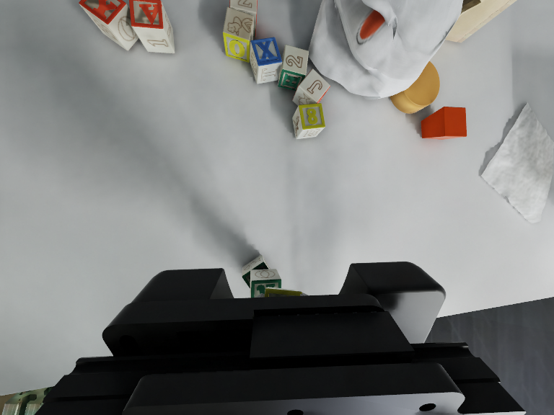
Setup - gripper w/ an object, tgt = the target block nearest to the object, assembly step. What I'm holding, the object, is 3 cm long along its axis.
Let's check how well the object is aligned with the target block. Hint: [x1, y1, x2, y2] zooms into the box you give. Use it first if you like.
[220, 260, 320, 360]
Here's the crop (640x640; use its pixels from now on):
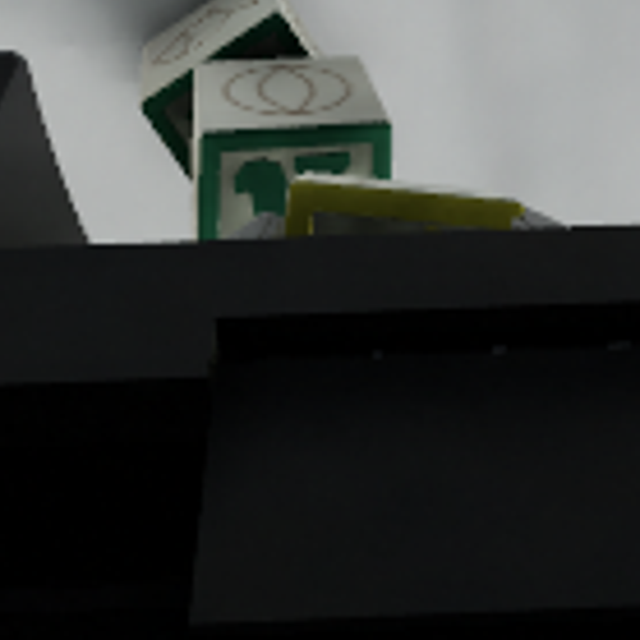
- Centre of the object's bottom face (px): [391, 294]
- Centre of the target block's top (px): [296, 224]
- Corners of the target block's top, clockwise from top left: [197, 132], [395, 121], [391, 314], [193, 331]
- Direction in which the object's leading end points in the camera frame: [0.00, 0.40, 0.92]
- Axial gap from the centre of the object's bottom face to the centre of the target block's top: 12 mm
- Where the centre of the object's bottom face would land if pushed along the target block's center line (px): [376, 251]
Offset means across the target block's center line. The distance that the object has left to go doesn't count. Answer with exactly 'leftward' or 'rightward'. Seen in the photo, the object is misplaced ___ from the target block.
rightward
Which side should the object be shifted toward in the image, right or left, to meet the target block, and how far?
Left, 11 mm
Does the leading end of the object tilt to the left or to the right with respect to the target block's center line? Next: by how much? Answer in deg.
2.5° right
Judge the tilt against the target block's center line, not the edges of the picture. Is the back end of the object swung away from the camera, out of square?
No
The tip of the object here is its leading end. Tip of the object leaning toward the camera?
No
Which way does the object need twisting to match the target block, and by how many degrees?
Counterclockwise, 6.0°
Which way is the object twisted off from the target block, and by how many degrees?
Clockwise, 6.0°
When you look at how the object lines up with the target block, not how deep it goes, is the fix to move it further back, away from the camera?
No
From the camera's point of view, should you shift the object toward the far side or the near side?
The near side
